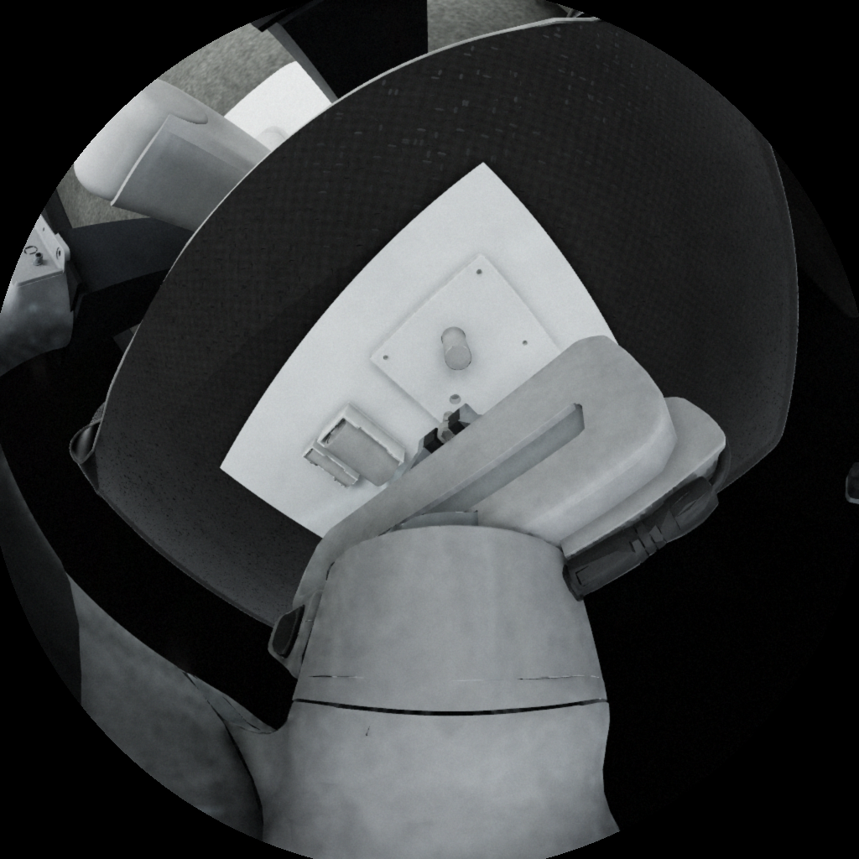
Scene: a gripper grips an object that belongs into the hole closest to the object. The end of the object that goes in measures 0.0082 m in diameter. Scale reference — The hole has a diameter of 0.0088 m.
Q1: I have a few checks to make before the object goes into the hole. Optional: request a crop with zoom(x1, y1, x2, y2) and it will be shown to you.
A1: zoom(380, 380, 480, 480)
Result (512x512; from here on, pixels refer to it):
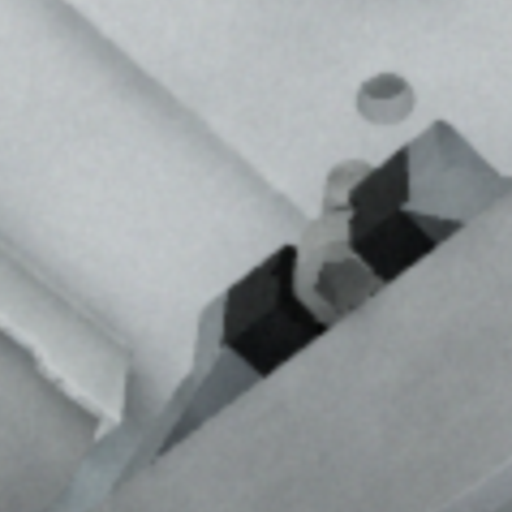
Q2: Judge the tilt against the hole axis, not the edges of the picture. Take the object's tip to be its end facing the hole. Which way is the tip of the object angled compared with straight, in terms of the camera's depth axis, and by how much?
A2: Away from the camera, 6°
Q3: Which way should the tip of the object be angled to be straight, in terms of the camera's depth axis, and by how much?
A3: Toward the camera, 6°
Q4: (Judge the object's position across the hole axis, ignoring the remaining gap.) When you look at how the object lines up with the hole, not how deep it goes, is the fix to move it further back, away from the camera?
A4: Yes
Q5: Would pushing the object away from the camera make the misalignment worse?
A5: No
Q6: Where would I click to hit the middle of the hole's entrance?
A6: x=385, y=101
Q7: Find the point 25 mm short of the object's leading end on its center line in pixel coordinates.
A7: x=347, y=272
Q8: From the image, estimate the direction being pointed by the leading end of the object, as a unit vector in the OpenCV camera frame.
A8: [0.10, -0.46, 0.88]
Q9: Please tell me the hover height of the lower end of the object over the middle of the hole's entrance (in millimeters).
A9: 27 mm
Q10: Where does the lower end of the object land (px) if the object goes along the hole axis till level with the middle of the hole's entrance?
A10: x=345, y=93
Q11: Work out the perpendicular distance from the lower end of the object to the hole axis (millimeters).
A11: 6 mm
